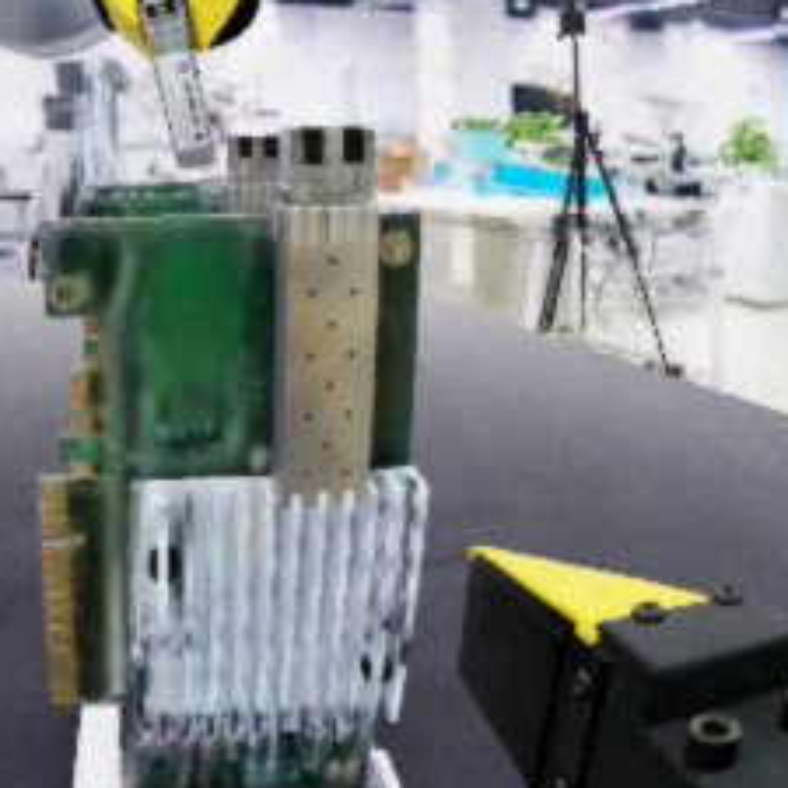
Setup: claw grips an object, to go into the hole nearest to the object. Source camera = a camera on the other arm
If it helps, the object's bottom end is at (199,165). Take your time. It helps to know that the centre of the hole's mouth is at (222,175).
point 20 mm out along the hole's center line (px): (220,116)
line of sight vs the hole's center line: 88°
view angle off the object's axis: 85°
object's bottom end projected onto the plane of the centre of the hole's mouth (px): (199,176)
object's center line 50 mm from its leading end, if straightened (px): (194,17)
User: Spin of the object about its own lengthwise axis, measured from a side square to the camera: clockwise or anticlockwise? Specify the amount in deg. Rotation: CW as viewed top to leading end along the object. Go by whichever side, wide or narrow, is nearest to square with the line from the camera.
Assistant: Hard to tell from this view: probably between 13° clockwise and 27° anticlockwise. A closer look or another angle would help.
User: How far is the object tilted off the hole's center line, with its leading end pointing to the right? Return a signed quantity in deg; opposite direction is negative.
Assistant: 11
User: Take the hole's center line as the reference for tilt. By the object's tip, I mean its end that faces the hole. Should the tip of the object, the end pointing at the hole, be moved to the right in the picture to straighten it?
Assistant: No
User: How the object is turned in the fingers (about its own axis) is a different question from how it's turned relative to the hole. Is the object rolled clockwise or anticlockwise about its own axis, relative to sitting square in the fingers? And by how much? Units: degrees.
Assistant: Can't tell exactly from this view: somewhere between 19° clockwise and 22° anticlockwise. I'd look again from closer, or from another side.
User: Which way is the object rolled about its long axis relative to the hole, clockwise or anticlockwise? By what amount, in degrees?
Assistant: Hard to tell from this view: somewhere between 27° clockwise and 14° anticlockwise. I'd look again from closer, or from another side.
